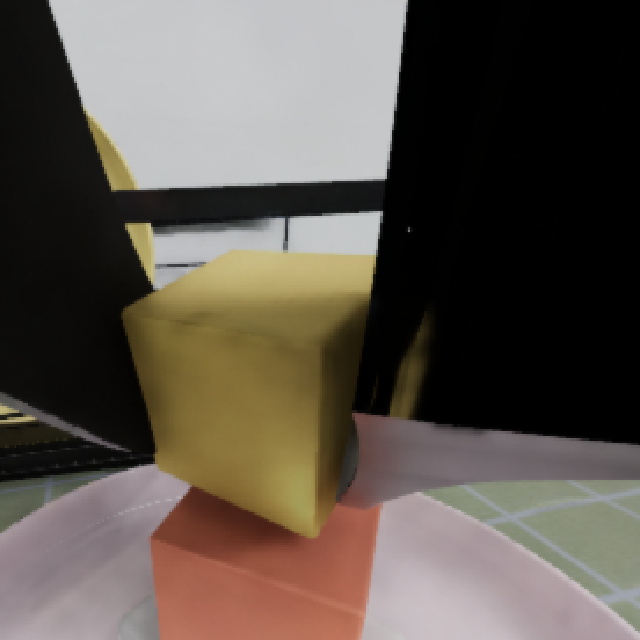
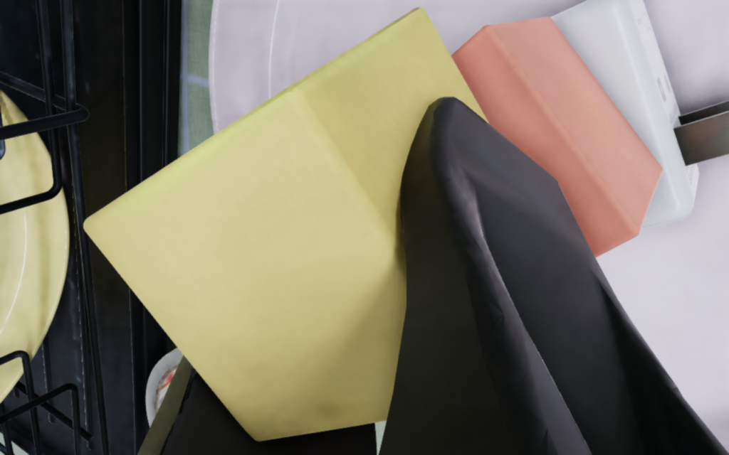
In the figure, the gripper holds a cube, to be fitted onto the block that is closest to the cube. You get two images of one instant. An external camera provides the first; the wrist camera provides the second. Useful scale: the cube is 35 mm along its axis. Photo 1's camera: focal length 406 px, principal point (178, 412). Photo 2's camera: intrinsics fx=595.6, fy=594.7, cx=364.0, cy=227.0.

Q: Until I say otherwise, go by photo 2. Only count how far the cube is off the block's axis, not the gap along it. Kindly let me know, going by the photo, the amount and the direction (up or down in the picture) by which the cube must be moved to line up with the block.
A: Down, 4.6 mm
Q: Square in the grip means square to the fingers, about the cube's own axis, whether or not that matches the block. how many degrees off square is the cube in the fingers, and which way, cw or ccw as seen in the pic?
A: 11° cw
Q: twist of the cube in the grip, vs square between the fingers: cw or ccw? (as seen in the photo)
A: cw
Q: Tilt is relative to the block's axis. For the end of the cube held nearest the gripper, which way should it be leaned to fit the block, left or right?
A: left
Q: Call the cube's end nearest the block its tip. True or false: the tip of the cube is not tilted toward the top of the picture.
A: False
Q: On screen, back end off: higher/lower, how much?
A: Lower, 9°
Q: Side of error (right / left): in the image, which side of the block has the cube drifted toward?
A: Left
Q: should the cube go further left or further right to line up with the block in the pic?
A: further right
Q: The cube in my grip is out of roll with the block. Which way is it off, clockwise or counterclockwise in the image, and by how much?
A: Clockwise, by 11°.
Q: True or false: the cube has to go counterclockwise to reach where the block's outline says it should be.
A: True.
